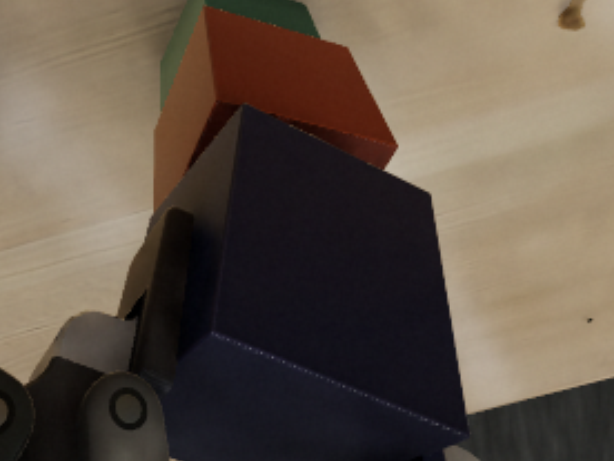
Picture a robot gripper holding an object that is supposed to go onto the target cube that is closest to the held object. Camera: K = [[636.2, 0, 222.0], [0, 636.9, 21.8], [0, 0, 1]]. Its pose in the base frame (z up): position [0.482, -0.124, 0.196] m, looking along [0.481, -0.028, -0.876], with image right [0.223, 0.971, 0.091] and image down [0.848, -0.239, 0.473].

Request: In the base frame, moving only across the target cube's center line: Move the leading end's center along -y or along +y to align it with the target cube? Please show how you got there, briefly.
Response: Move right ≈ -1.9 mm, along [0.02, 1.00, 0.00]
Move to the far side ≈ 6.6 mm, along [1.00, -0.02, 0.00]
y: -1.9 × 1.0 + 6.6 × -0.02 = -2.0 mm
Final answer: -y
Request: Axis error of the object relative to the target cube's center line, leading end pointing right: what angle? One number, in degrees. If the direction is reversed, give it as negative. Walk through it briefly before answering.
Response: Leading end at (282, 205)
50 mm back along its center line: (265, 434)
If it were straight, that would be at (332, 414)
The difference has a component of 69.8 px left
At about 5.66 px/mm, that's 69.8 / 5.66 = 12.3 mm
Its rear end leans asin(12.3 / 50) = 14° that way, so its leading end points right
Final answer: 14
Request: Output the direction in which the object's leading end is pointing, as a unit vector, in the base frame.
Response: [-0.09, 0.25, -0.96]
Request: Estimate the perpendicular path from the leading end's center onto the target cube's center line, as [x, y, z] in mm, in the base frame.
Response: [6.6, -2.0, 0.0]
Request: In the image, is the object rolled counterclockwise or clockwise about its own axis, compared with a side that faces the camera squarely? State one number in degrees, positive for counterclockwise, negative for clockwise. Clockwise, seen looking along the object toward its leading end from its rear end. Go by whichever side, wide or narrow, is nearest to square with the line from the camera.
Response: -29
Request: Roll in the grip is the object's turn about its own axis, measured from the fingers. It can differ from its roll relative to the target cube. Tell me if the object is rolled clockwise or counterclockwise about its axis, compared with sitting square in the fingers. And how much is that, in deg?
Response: 2° clockwise
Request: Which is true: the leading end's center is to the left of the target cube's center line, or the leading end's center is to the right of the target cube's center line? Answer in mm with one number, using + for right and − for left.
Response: 1.9
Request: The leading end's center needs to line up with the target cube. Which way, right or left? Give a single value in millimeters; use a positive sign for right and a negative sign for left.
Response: -1.9
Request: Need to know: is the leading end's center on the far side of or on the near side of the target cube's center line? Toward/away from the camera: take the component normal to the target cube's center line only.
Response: near side
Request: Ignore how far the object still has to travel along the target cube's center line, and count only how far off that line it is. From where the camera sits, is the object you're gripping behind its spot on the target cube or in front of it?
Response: In front
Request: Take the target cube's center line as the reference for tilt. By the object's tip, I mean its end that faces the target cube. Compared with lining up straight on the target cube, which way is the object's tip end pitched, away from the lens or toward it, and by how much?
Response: Toward the lens, 6°
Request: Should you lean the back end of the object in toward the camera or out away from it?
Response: toward
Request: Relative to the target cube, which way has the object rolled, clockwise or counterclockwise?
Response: clockwise
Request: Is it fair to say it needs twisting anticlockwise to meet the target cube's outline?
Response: Yes
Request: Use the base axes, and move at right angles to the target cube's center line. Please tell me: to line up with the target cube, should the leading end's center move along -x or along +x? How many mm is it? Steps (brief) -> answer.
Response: Move right ≈ -1.9 mm, along [0.02, 1.00, 0.00]
Move to the far side ≈ 6.6 mm, along [1.00, -0.02, 0.00]
x: -1.9 × 0.02 + 6.6 × 1.0 = 6.6 mm
Final answer: 6.6 mm +x
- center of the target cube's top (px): (272, 198)
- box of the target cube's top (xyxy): [150, 98, 401, 280]
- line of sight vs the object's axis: 53°
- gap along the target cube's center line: 9.4 mm
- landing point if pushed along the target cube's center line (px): (275, 178)
